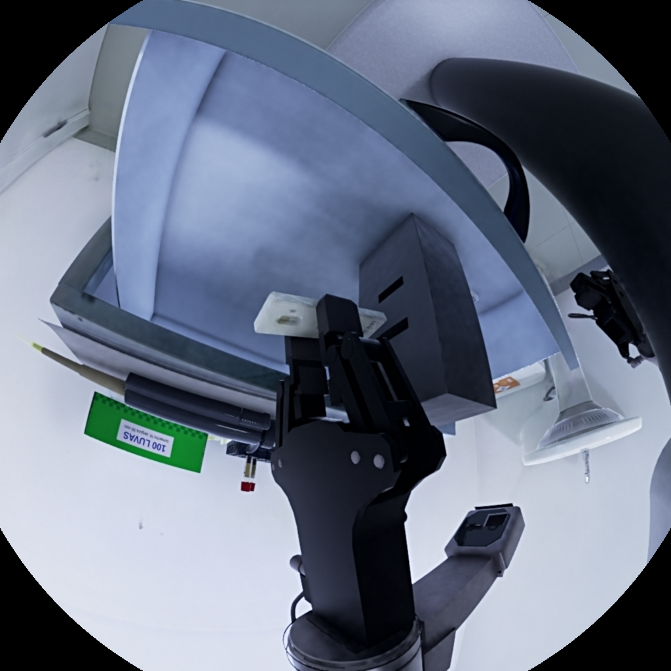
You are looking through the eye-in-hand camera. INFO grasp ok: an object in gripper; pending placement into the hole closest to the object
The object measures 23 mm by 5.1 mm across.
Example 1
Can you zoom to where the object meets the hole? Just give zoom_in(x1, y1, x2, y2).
zoom_in(210, 180, 480, 450)
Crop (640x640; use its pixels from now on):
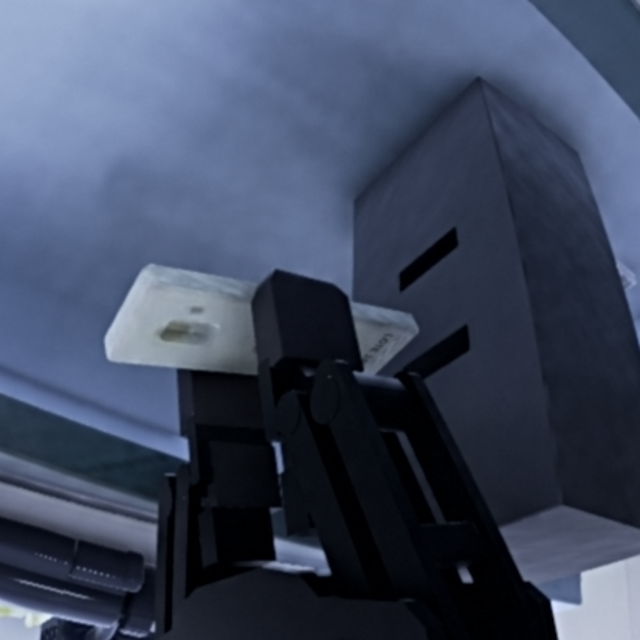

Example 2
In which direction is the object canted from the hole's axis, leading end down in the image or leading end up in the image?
Up

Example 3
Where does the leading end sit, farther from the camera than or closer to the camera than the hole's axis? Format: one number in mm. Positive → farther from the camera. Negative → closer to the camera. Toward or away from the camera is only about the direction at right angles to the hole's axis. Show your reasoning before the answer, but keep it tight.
Leading end at (388, 350), hole at (434, 359)
Gap along the axis ≈ 14.2 mm
Pushed straight in, it lands at (431, 369)
Its miss has a component of 1.9 px closer to the camera
Scale that way ≈ 2.25 px/mm
Offset = 1.9 / 2.25 = 0.8 mm
So: -0.8

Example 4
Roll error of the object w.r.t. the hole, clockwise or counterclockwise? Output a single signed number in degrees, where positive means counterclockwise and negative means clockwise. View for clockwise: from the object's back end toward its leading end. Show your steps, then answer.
Across its leading end, its midline runs from (384, 342) to (392, 358)
Matched to the hole, that would run from (386, 341) to (391, 359)
So it's rolled about 11° counterclockwise
So: 11

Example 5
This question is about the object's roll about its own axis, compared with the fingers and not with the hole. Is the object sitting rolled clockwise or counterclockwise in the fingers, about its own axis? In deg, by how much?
Counterclockwise, 10°

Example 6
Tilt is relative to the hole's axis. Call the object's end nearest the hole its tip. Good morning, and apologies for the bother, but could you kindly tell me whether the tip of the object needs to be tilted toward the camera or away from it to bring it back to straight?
Toward

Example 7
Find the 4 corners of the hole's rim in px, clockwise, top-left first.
(402, 367), (467, 322), (470, 349), (402, 392)

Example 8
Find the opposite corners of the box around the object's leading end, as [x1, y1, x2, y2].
[357, 313, 422, 385]

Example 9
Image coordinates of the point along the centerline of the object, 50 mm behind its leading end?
(209, 325)

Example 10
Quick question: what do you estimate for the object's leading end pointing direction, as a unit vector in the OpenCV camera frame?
[0.79, 0.08, 0.60]

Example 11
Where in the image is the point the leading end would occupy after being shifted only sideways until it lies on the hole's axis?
(391, 340)
